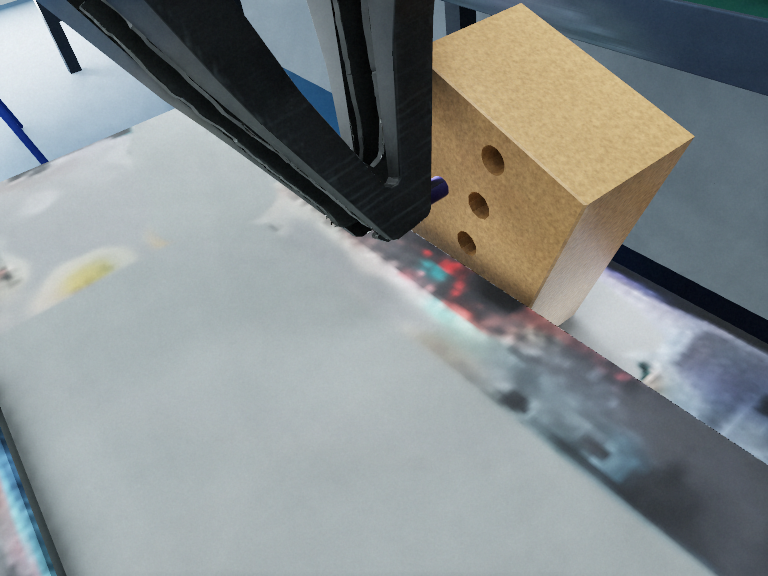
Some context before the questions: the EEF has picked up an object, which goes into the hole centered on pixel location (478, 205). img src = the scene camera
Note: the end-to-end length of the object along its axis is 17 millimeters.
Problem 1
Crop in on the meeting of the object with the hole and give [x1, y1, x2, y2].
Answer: [380, 110, 520, 250]
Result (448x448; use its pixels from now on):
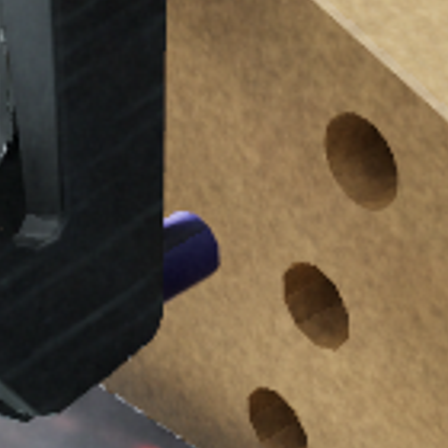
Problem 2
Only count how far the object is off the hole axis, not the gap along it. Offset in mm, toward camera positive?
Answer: 2 mm
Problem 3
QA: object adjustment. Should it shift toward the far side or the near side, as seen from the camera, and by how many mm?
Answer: Far side, 2 mm
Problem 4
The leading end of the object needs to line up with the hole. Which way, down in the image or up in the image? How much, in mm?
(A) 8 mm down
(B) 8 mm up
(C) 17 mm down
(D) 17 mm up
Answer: A
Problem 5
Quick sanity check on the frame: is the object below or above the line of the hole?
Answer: Above
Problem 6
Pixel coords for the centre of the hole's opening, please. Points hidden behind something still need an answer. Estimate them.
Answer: (315, 306)
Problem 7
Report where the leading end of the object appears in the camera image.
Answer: (201, 240)
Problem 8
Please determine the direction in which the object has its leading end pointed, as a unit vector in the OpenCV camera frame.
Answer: [0.79, -0.50, 0.35]
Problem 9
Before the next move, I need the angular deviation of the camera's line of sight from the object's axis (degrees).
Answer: 60°
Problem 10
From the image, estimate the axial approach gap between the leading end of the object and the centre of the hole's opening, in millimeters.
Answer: 7 mm
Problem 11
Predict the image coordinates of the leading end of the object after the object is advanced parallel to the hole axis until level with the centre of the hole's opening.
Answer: (275, 199)
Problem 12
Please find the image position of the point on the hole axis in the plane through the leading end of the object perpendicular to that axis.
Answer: (243, 348)
